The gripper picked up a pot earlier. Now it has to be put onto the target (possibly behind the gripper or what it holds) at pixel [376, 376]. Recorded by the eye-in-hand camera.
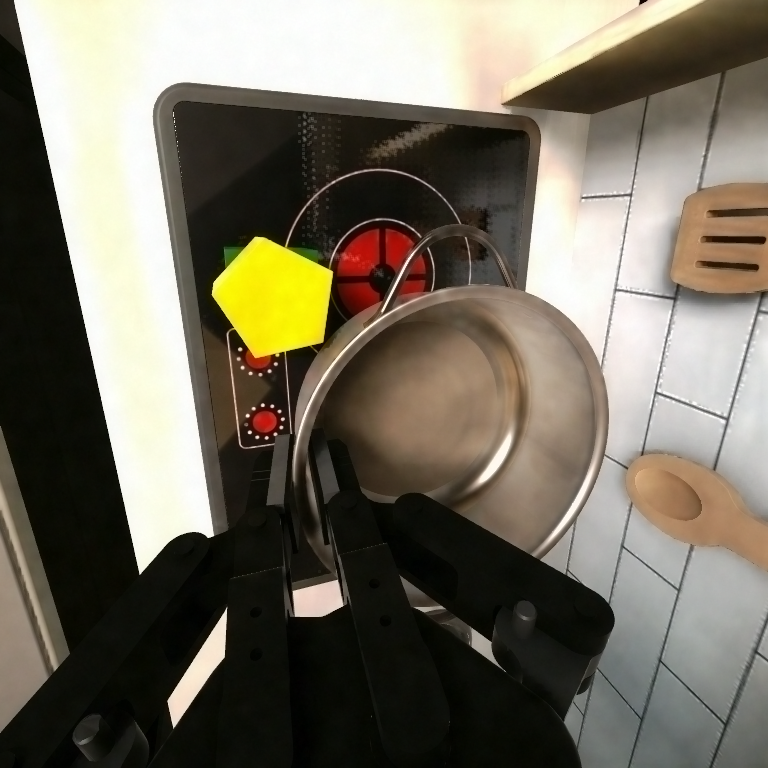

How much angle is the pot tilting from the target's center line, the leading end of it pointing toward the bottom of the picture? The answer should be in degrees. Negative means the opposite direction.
2.7
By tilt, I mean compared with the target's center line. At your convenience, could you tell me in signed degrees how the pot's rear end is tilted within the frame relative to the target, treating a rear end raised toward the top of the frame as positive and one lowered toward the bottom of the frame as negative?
+2.7°
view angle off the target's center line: 25.3 degrees
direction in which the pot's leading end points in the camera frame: [-0.29, -0.26, 0.92]
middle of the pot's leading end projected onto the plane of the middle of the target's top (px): (375, 376)
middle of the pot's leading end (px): (414, 413)
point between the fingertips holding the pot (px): (301, 462)
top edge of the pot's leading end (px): (415, 304)
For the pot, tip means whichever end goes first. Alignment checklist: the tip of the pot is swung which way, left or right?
right
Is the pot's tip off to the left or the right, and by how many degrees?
The right, 2.3°
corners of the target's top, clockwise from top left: (170, 99), (531, 130), (493, 534), (237, 596)
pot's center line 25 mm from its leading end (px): (436, 432)
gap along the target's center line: 59 mm
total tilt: 3.5 degrees
